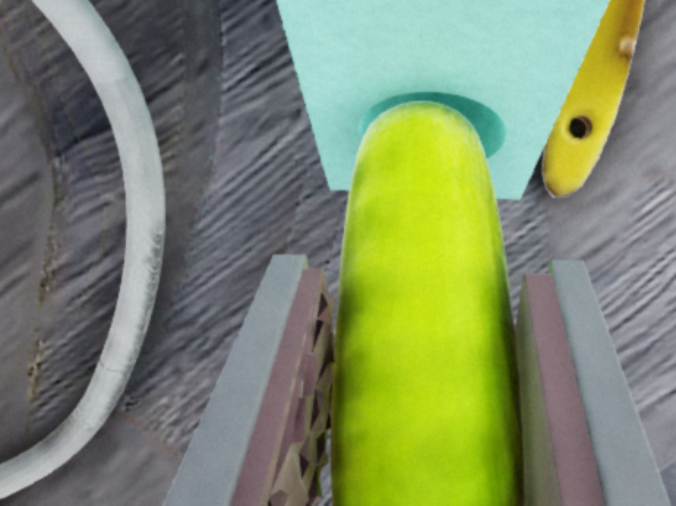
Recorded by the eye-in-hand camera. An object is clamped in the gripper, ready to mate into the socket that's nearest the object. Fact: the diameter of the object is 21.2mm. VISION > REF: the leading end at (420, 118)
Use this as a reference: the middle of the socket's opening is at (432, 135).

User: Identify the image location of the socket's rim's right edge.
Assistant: (505, 139)
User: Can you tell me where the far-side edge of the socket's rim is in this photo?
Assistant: (429, 169)
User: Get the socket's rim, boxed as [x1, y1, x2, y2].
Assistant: [359, 91, 505, 169]
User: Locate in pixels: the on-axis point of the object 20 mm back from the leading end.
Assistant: (423, 249)
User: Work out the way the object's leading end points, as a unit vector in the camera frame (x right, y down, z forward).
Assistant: [-0.03, -0.87, 0.49]
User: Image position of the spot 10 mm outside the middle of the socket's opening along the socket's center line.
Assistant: (429, 192)
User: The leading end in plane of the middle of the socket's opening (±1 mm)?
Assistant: Yes
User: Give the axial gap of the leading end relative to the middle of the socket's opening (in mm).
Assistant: 1
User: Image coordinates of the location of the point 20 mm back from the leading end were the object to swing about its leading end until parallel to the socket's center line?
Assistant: (412, 249)
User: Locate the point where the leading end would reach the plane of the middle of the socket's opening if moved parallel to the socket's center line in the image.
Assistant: (420, 114)
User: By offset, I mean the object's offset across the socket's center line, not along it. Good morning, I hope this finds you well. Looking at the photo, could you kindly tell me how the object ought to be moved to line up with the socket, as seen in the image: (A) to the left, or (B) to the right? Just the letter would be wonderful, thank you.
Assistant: B
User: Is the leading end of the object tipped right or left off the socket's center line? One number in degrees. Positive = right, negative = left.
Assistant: -4
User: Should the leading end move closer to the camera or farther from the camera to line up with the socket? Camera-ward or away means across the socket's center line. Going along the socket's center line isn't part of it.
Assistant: Farther
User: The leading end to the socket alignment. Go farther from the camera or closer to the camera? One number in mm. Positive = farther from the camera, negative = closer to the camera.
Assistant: +6
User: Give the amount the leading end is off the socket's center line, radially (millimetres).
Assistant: 6
